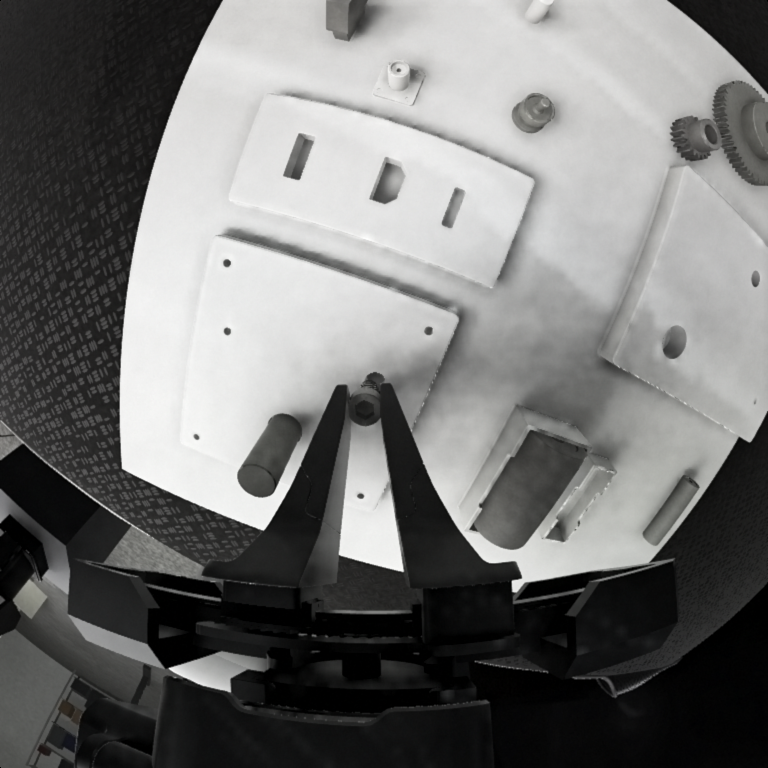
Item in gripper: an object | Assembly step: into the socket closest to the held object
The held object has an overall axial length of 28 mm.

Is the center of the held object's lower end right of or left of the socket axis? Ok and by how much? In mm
Left, 2.1 mm
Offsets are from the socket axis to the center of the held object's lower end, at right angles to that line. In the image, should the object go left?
No
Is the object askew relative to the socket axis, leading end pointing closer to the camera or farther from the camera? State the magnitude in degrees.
Farther, 7 degrees
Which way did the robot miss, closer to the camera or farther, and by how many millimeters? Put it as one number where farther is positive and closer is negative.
+3.2 mm
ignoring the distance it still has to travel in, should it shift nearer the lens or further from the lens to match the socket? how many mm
nearer the lens, 3.2 mm
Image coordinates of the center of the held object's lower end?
[369, 388]
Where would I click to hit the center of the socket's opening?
[375, 382]
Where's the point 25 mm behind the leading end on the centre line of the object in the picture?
[365, 407]
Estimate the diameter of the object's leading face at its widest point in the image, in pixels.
19 px
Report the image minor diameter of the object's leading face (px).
18 px
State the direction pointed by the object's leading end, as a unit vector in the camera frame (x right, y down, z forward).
[0.02, -0.26, 0.97]
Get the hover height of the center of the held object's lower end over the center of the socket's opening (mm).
0.6 mm
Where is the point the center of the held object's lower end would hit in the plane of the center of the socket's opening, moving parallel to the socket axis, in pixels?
[369, 388]
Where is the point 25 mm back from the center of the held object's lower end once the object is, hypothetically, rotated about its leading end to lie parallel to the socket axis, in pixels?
[364, 414]
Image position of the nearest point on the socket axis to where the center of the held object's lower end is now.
[375, 382]
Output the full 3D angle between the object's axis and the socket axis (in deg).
7 degrees
